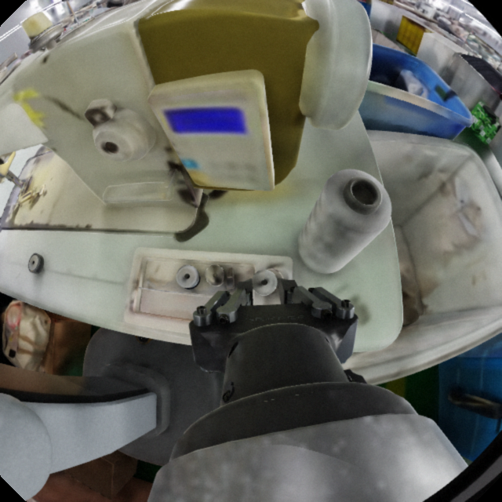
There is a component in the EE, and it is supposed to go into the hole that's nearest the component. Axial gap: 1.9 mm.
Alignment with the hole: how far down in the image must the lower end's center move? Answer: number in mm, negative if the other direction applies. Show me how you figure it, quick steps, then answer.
Lower end at (263, 283), hole at (270, 281)
Gap along the axis ≈ 1.9 mm
Pushed straight in, it lands at (263, 283)
Its miss has a component of 2.4 px down in the image
Scale that way ≈ 0.94 px/mm
Offset = 2.4 / 0.94 = 2.6 mm
=> -2.6
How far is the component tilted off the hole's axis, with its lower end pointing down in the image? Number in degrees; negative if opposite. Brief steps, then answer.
Lower end at (263, 283)
10 mm back along its center line: (264, 282)
If it were straight, that would be at (264, 281)
The difference has a component of 1.0 px down in the image
At about 0.98 px/mm, that's 1.0 / 0.98 = 1.0 mm
Its rear end leans asin(1.0 / 10) = 6° that way, so its lower end points up in the image
=> -6
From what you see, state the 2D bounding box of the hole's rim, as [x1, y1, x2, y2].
[257, 268, 284, 294]
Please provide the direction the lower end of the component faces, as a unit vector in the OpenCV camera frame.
[0.01, 0.23, 0.97]
